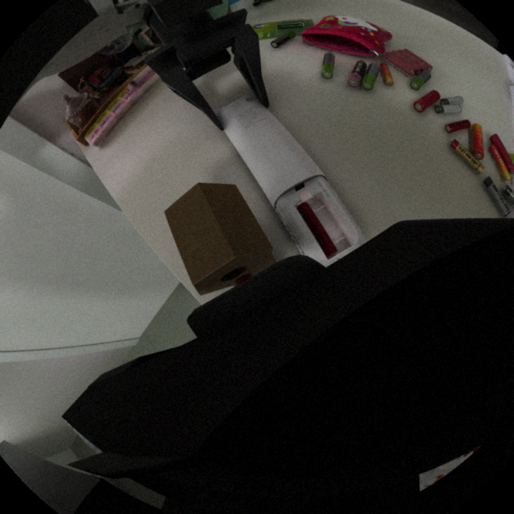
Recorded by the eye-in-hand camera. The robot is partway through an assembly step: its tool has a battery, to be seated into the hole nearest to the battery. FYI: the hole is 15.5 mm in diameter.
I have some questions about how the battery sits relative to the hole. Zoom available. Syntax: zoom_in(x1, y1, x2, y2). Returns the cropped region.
zoom_in(190, 230, 290, 330)
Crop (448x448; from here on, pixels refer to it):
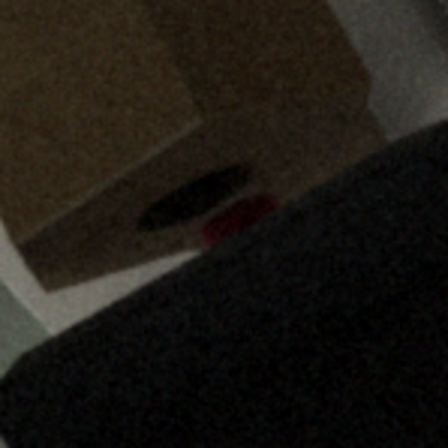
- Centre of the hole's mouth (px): (197, 198)
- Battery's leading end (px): (236, 213)
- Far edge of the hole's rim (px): (205, 212)
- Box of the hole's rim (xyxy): [137, 163, 257, 230]
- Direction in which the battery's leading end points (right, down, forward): [-0.46, -0.82, 0.34]
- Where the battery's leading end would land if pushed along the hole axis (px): (224, 188)
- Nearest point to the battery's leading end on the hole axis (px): (210, 222)
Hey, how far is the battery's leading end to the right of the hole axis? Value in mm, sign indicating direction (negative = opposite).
3.2
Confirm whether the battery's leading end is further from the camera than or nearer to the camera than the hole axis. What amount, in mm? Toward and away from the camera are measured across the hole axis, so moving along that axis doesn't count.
Further, 1.7 mm
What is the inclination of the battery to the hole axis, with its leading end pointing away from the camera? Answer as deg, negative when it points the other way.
4.2
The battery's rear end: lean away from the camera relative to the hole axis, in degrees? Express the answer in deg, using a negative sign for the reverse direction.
-4.2
